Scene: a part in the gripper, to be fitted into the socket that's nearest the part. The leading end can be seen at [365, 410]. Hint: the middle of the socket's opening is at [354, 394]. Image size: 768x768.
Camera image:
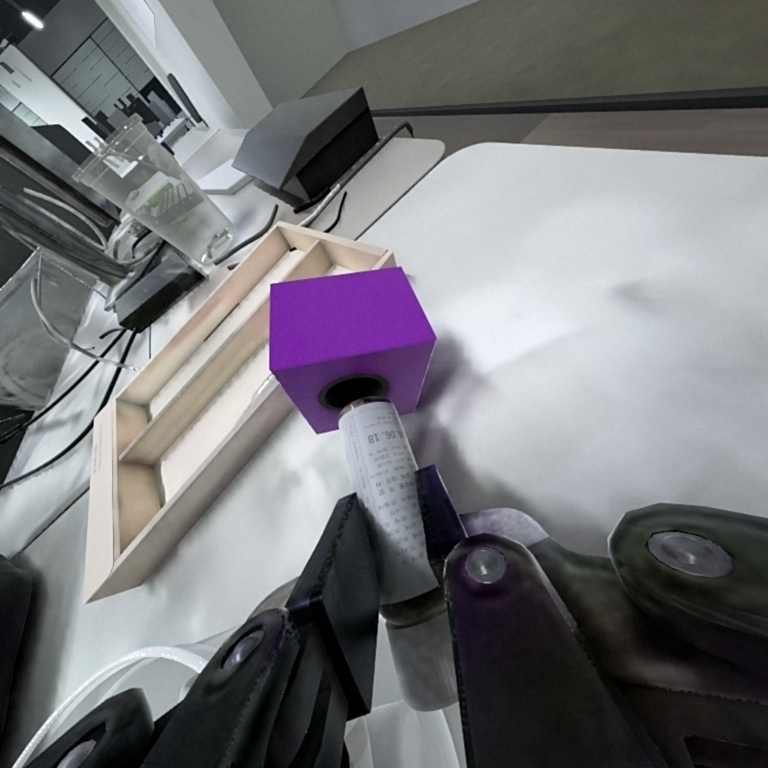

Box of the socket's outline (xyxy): [325, 377, 383, 408]
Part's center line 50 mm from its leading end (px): [406, 552]
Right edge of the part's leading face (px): [392, 402]
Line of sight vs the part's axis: 63°
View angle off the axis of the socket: 61°
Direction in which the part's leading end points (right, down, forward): [-0.29, -0.80, 0.53]
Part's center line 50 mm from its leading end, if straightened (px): [398, 554]
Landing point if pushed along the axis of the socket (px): [362, 394]
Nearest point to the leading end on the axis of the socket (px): [358, 410]
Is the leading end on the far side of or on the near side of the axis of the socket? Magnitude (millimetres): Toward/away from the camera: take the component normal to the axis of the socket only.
Far side, 1.5 mm
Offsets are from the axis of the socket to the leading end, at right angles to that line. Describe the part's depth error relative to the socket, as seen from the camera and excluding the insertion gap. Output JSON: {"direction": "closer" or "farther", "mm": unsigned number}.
{"direction": "farther", "mm": 1.5}
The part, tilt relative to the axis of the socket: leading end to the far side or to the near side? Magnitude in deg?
Far side, 2°
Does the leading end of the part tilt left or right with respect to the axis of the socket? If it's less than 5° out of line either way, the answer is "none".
none
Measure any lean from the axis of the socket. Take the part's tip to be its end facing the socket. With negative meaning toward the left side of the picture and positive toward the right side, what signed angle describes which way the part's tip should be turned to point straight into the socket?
+3°
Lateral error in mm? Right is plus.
3.0 mm
